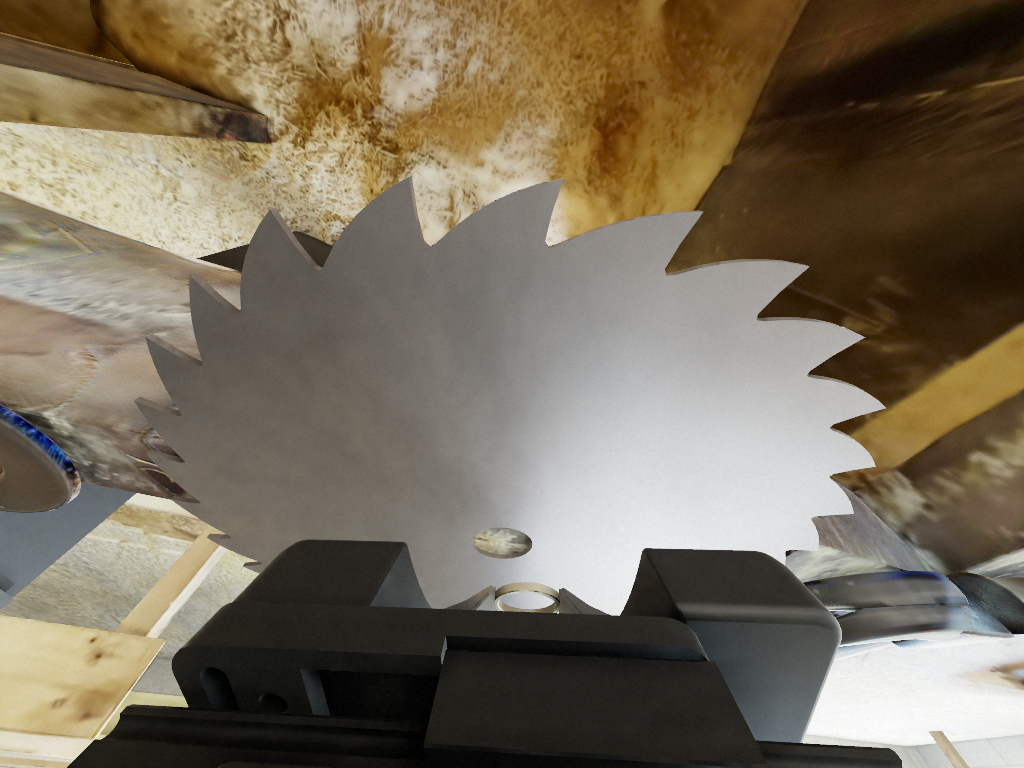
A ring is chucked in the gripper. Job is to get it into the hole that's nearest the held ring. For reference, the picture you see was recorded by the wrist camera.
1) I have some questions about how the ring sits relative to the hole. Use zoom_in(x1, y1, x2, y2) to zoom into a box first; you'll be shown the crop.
zoom_in(450, 480, 640, 670)
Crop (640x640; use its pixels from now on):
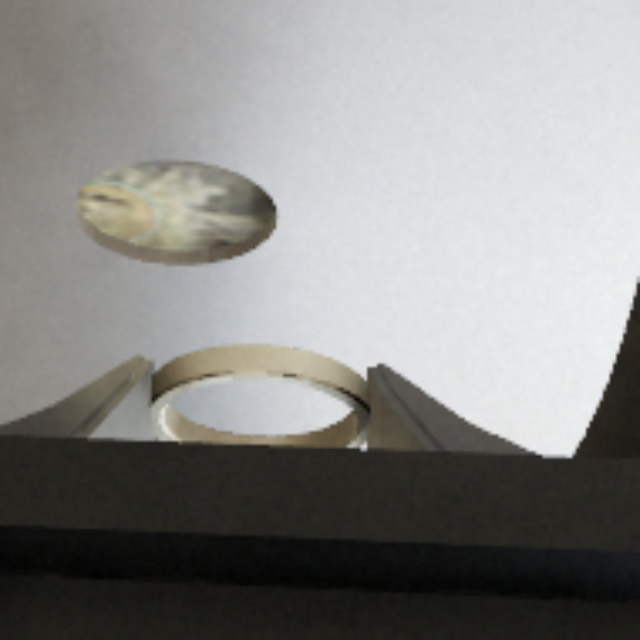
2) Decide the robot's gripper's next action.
Move the ring 1.24 cm to the left and 0.44 cm nearer to the camera. Then slide it straight in.
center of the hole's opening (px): (175,215)
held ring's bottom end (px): (259,395)
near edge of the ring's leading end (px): (263,343)
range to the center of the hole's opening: 17.3 cm
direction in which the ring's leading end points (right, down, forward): [0.04, -0.56, 0.83]
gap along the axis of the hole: 2.15 cm
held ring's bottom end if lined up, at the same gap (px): (167,378)
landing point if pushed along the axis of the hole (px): (257,233)
